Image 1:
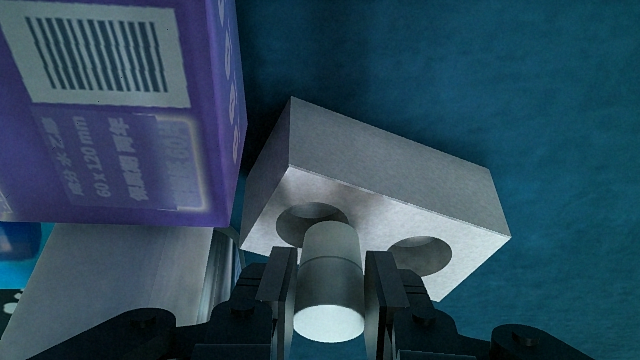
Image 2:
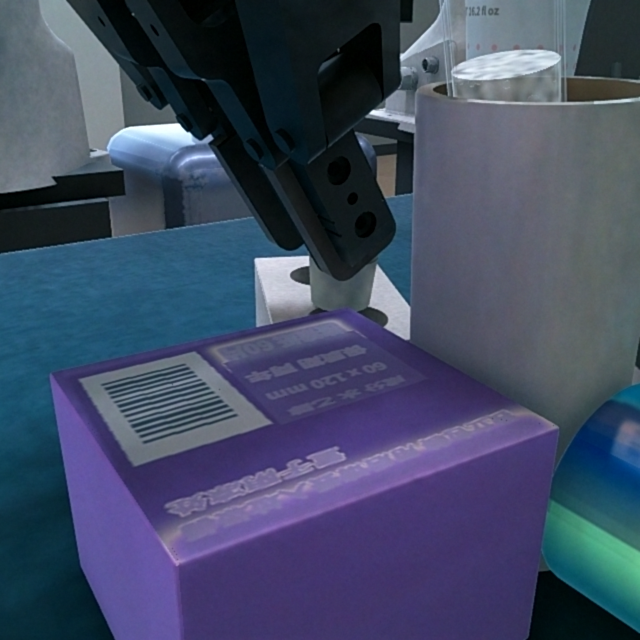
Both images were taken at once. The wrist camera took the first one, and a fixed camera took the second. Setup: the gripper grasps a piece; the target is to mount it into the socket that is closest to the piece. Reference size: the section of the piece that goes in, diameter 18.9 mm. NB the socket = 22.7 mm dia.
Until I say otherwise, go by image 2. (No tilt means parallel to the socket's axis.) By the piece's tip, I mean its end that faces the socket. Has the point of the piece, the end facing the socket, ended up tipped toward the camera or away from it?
Away from it
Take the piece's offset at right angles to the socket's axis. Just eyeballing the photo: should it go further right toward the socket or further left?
It should go further right.
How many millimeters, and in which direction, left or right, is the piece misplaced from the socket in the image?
2 mm, left
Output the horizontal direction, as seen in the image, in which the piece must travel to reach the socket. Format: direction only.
right
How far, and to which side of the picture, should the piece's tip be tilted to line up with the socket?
3° to the right
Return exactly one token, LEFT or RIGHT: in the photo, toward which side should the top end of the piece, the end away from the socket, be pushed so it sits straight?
LEFT
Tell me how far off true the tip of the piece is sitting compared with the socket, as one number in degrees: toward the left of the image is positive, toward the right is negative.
3°
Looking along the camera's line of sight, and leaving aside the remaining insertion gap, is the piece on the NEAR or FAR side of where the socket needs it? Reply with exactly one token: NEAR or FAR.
FAR
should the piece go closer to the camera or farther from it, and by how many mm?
closer to the camera, 6 mm
